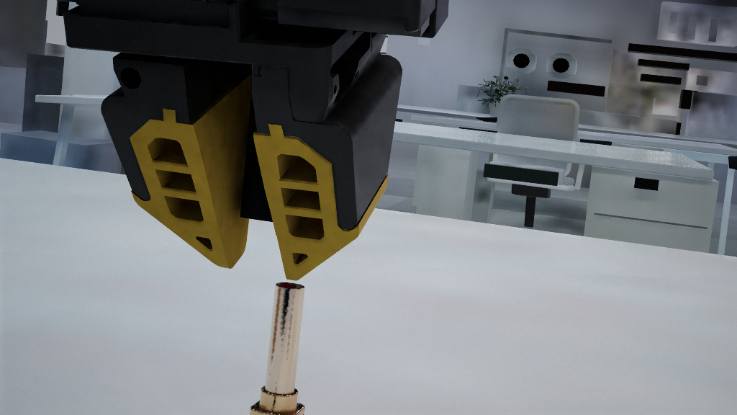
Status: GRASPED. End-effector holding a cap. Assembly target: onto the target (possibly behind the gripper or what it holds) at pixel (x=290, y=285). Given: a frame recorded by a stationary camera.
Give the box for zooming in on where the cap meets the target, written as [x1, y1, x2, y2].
[200, 180, 340, 320]
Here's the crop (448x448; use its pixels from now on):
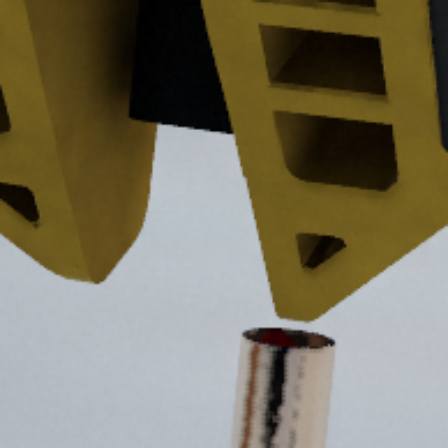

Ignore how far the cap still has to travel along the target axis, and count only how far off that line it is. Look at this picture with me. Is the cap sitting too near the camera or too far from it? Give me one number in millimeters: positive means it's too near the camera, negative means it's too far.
-2.1 mm

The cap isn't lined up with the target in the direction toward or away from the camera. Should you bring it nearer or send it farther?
Nearer

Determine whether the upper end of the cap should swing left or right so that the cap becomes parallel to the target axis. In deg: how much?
0°

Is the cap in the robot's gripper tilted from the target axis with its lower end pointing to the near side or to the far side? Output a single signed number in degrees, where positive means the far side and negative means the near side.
0

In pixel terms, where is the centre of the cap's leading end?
(220, 121)

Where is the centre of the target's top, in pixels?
(288, 337)

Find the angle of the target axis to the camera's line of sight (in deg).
79°

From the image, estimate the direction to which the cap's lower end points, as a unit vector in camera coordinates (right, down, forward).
[-0.10, 0.99, 0.12]

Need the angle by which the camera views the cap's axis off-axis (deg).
82°

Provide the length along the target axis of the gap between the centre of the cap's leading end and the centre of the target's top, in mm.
19.9 mm

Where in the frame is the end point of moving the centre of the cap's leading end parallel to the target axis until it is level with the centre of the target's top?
(200, 325)
